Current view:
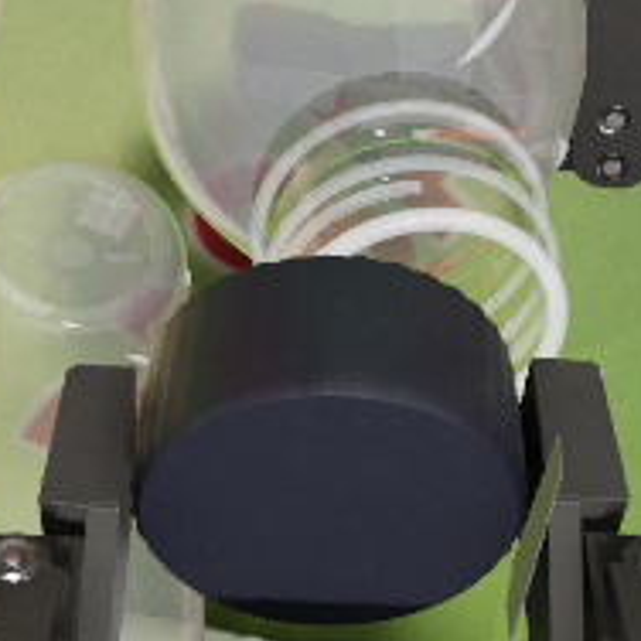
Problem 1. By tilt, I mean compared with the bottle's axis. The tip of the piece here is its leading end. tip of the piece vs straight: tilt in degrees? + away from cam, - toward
-4.9°

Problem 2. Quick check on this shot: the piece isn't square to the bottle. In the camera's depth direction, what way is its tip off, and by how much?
Toward the camera, 4.9°

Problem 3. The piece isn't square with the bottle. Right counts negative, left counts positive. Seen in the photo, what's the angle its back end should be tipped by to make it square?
-6.0°

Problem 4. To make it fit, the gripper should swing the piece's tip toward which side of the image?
Left

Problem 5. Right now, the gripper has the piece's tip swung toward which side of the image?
Right

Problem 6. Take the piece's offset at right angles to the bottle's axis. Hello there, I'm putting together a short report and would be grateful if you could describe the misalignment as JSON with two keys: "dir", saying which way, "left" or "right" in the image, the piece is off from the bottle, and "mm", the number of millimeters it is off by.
{"dir": "left", "mm": 11}

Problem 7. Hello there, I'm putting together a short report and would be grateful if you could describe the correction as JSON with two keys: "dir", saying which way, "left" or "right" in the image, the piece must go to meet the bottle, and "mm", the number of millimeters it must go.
{"dir": "right", "mm": 11}
